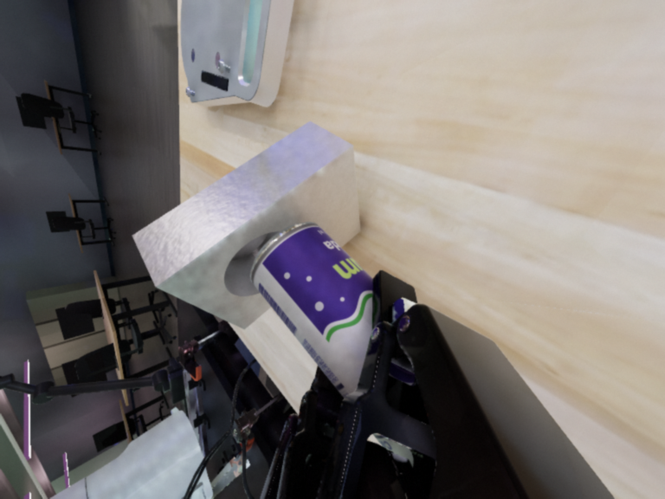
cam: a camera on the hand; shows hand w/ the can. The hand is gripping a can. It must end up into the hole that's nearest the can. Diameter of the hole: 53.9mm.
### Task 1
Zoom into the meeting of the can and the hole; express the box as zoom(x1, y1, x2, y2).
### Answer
zoom(130, 100, 470, 440)
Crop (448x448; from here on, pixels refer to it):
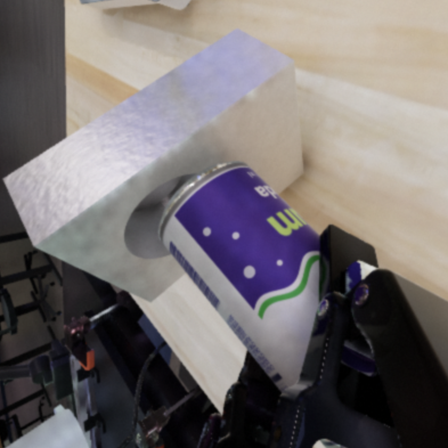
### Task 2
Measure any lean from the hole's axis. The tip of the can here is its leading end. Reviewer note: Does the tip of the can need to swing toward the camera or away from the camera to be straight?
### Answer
The tip needs to swing 11° away from the camera.
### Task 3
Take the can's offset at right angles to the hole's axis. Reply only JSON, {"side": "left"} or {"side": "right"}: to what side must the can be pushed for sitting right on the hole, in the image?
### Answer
{"side": "left"}
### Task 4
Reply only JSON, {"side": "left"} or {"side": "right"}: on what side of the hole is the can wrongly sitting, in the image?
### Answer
{"side": "right"}
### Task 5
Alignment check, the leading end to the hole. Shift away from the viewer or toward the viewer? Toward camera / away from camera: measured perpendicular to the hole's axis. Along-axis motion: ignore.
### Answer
Away
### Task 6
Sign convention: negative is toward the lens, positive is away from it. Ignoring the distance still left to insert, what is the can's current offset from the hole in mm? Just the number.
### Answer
-9
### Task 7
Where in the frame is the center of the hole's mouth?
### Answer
[178, 218]
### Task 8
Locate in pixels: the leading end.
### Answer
[202, 197]
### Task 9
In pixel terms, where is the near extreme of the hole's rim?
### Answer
[151, 191]
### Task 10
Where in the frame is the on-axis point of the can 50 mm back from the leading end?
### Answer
[273, 276]
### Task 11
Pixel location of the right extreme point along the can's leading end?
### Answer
[238, 167]
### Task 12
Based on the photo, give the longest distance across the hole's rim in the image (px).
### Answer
112 px
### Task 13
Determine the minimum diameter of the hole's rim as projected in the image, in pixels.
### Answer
65 px
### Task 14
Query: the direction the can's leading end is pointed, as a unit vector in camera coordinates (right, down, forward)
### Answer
[-0.67, -0.67, 0.30]
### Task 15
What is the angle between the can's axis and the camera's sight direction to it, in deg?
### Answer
64°
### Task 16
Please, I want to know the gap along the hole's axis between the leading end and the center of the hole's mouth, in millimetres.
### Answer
7 mm
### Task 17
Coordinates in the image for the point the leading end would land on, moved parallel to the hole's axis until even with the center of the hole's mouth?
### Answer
[194, 189]
